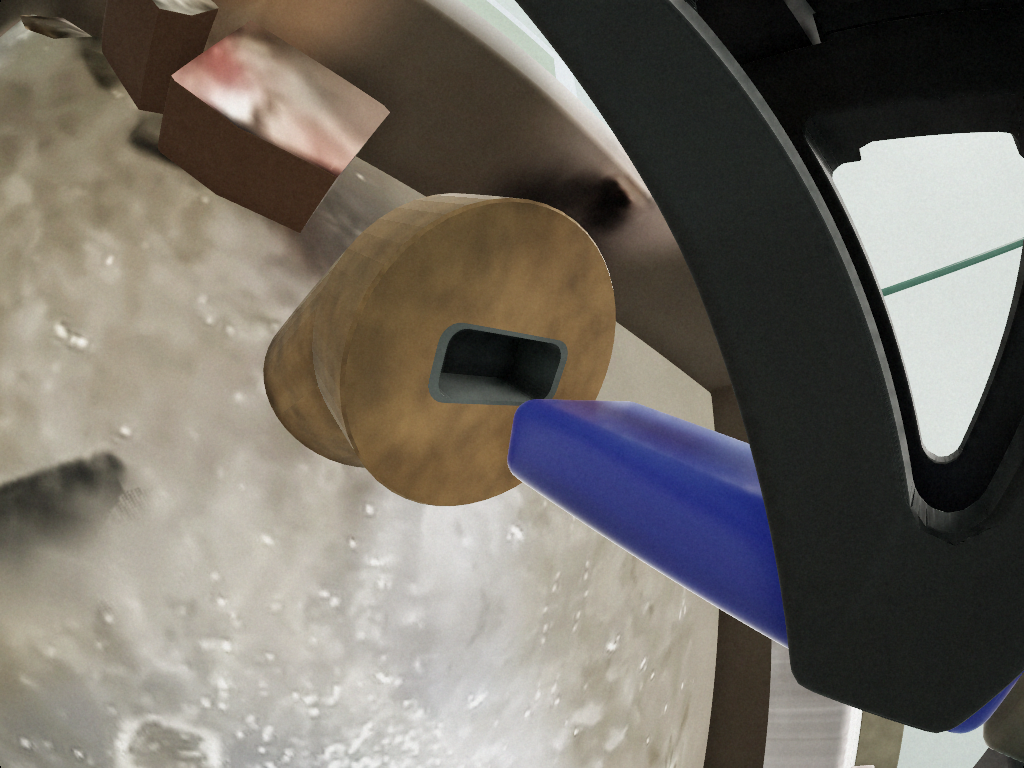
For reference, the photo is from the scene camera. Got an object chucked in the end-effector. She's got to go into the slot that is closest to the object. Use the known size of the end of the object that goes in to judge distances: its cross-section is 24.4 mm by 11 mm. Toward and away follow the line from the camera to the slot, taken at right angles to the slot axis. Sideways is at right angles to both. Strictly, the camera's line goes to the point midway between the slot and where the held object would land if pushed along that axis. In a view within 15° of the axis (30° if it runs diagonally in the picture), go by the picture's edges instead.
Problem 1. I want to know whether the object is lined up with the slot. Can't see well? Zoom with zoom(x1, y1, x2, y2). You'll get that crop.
zoom(290, 140, 830, 680)
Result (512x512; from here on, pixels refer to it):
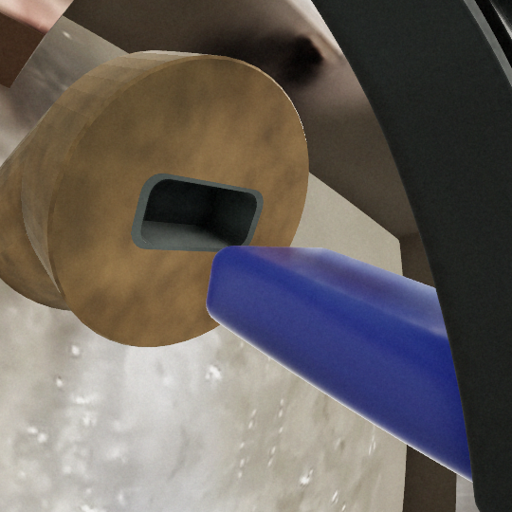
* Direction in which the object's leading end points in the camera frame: [-0.56, -0.24, 0.80]
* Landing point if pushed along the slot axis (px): (200, 233)
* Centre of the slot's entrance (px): (204, 217)
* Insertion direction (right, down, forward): [-0.59, -0.39, 0.71]
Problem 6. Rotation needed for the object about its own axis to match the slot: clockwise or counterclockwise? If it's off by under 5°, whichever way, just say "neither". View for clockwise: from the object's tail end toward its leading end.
neither
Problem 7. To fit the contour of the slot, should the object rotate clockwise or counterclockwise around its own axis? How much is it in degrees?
3° clockwise
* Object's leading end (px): (265, 276)
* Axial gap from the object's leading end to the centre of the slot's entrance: 17.2 mm
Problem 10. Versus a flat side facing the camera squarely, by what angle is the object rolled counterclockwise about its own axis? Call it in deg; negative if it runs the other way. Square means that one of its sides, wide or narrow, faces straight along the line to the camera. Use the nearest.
20
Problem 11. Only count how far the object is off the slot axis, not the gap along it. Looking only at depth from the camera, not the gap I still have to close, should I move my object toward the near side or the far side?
Toward the near side.
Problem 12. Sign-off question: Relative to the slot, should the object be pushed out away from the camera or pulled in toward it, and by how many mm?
In toward the camera, 1.4 mm
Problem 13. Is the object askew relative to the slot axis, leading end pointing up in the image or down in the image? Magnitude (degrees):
6° down
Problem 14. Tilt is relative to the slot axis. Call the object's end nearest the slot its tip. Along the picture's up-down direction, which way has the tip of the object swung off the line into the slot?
Downward
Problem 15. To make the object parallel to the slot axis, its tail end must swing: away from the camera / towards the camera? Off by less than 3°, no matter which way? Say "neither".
Away
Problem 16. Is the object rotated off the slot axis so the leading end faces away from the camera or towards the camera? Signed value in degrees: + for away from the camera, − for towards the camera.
8
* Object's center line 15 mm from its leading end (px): (340, 313)
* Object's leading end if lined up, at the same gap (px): (270, 258)
